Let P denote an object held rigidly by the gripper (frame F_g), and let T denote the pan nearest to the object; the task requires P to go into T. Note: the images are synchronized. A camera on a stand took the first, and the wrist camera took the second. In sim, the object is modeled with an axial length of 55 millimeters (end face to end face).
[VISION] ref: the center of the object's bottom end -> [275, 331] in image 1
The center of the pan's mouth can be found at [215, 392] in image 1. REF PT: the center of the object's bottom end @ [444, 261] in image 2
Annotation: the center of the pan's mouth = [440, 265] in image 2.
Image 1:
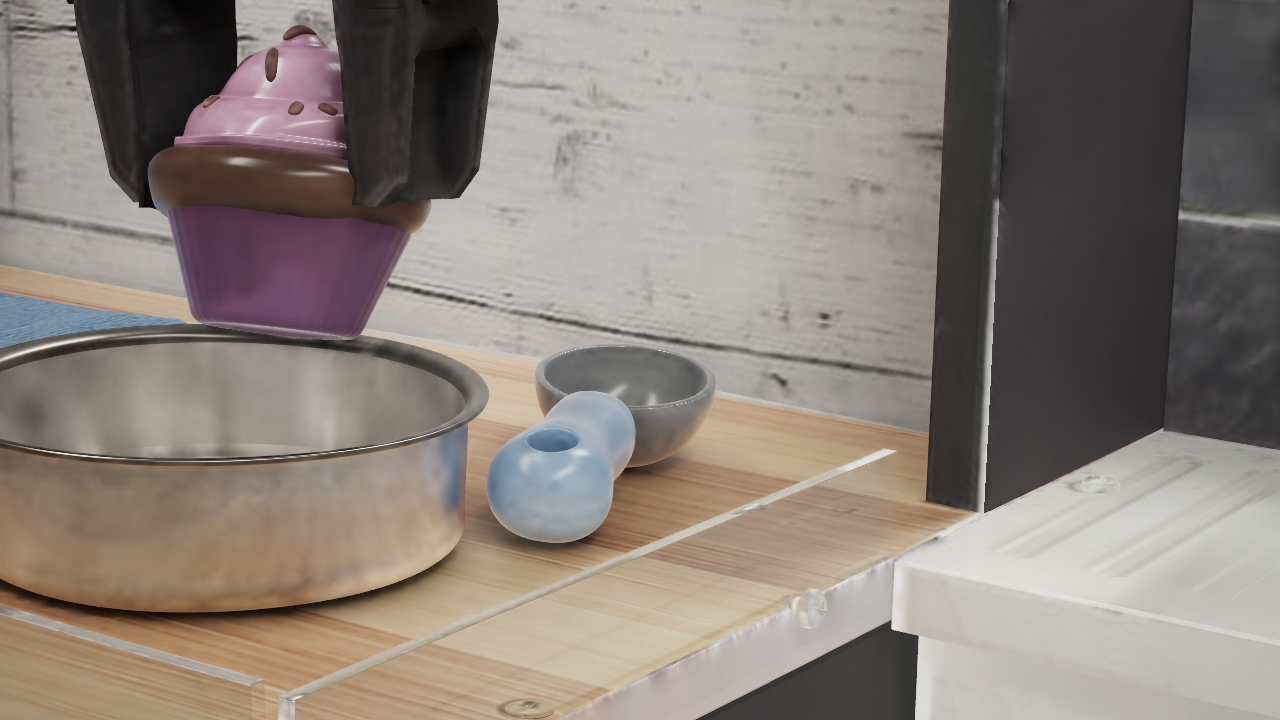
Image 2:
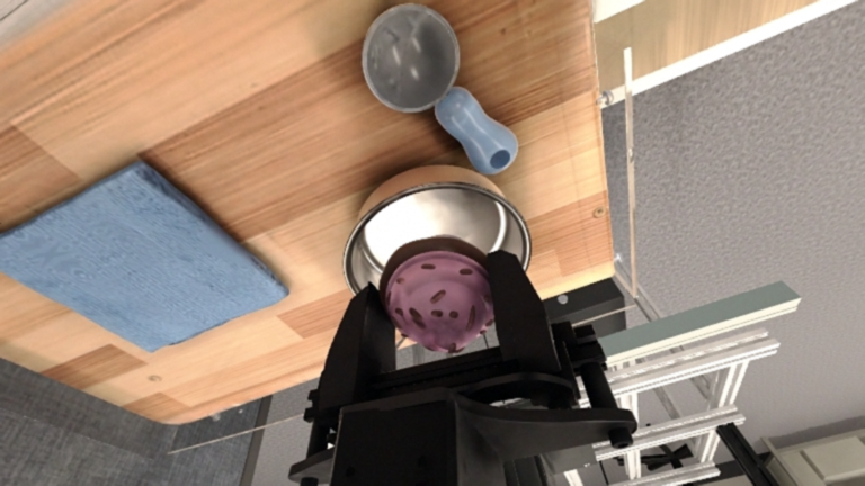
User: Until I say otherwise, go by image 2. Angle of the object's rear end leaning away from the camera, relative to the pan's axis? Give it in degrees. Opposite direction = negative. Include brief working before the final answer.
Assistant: If it were straight, the object would be seen about 44° from end-on
It's seen about 30° from end-on
Its rear end leans 44 - 30 = 14° nearer to the camera, so its leading end points further from the camera
=> -14
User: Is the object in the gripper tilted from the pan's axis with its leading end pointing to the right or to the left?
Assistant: right
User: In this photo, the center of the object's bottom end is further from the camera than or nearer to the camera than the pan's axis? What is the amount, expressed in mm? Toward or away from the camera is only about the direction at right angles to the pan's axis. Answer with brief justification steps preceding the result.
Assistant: Image 2: leading end at [444, 261], pan at [440, 265]
Image 1: leading end at [275, 331], pan at [215, 392]
Let g be the gap along the axis, d the offset away from image 2's camera, and s the offset to the right in image 2
s ≈ 2.3 mm
In image 2 it looks -1.3 mm out along the axis: 0.7 g + 0.72 d - 0.01 s = -1.3
In image 1 it looks 10.8 mm out along the axis: 0.97 g - 0.13 d - 0.2 s = 10.8
Solving: g = 10.1 mm, d = -11.6 mm
=> 11.6 mm nearer
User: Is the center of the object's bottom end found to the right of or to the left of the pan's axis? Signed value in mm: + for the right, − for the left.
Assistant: 2.3
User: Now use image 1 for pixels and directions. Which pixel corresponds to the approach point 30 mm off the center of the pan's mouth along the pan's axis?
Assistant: [213, 227]
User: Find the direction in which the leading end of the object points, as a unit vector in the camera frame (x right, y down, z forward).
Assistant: [-0.10, 0.99, -0.06]
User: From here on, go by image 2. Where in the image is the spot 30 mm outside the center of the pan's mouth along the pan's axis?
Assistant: [449, 309]
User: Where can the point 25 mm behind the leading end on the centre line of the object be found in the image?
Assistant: [441, 291]
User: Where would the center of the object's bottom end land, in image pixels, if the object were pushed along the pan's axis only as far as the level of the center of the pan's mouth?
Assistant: [442, 247]
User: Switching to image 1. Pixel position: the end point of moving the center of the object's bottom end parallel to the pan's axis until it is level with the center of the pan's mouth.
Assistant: [276, 385]
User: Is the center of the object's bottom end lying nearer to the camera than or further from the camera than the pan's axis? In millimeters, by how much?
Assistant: 4.6 mm further
